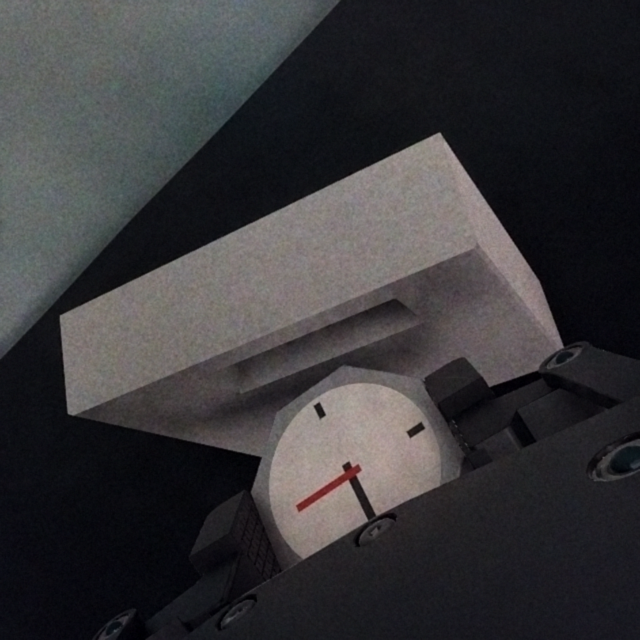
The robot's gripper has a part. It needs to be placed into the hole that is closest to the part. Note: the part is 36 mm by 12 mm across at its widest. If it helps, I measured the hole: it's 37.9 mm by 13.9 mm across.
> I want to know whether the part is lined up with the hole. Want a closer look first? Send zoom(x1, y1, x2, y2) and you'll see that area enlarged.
zoom(130, 160, 510, 540)
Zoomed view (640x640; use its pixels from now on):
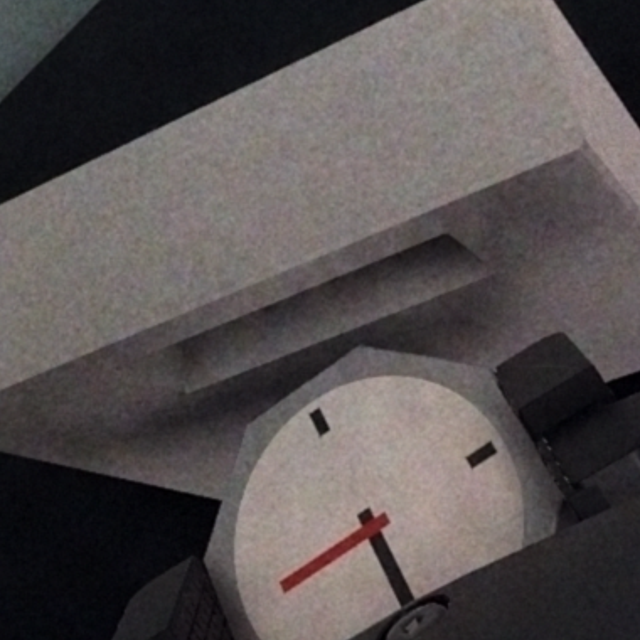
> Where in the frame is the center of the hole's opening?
(304, 320)
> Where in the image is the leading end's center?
(327, 401)
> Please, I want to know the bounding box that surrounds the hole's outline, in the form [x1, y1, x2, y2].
[113, 232, 497, 393]
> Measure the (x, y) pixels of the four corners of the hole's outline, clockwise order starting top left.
(113, 368), (446, 232), (497, 272), (187, 393)
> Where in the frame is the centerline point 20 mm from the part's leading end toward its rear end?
(405, 558)
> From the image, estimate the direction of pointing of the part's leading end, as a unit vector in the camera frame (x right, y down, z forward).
[-0.39, -0.72, 0.57]
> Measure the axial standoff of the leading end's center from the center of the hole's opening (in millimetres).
5.1 mm
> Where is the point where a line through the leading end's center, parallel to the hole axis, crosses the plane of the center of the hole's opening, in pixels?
(317, 357)
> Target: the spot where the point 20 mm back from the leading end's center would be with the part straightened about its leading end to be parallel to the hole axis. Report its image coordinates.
(368, 583)
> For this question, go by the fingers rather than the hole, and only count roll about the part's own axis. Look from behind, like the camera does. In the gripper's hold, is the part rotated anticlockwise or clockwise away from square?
It's rotated anticlockwise by 6 degrees.
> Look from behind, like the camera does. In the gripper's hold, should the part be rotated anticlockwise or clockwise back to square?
It should be rotated clockwise by 6 degrees.
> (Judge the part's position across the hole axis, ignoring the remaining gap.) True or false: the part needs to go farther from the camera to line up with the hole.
False
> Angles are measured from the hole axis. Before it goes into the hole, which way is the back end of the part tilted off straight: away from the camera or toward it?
The back end is tilted 13° toward the camera.
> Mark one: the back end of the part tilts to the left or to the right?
right
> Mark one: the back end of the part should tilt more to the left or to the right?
left
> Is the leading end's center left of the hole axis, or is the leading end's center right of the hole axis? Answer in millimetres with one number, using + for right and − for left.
0.5
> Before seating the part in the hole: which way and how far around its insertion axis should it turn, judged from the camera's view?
counterclockwise 2°
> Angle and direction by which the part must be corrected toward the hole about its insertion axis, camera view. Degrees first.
2° counterclockwise
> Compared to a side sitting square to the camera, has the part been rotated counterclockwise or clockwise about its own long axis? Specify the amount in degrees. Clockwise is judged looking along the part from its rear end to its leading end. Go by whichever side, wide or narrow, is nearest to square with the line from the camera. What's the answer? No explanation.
Counterclockwise, 16°
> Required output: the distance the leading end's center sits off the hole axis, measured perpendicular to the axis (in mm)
12.0 mm
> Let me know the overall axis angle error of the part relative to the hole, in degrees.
17°
